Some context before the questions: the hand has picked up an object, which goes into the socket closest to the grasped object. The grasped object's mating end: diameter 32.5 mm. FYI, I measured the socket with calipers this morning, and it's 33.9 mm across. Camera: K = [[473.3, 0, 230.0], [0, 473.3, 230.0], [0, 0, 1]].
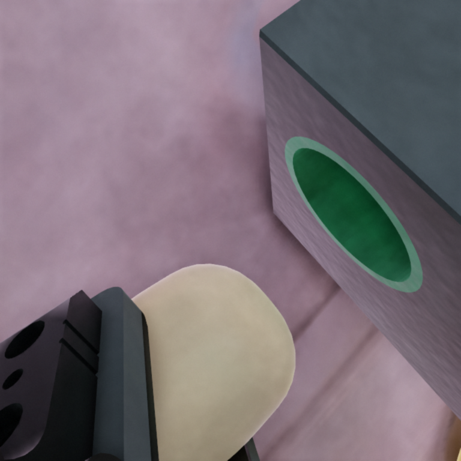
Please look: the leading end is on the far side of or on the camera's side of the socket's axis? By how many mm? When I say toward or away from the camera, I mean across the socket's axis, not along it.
Camera's side, 2 mm
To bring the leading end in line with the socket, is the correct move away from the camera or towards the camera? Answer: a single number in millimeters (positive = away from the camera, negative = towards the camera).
+2
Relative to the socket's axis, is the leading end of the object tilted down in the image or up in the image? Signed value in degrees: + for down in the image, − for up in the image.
-1
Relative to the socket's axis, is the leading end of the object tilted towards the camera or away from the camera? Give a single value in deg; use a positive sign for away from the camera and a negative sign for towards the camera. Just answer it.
+1
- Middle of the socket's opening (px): (347, 216)
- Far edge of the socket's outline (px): (329, 231)
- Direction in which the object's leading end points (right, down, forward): [0.77, -0.62, 0.14]
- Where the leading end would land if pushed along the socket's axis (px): (359, 226)
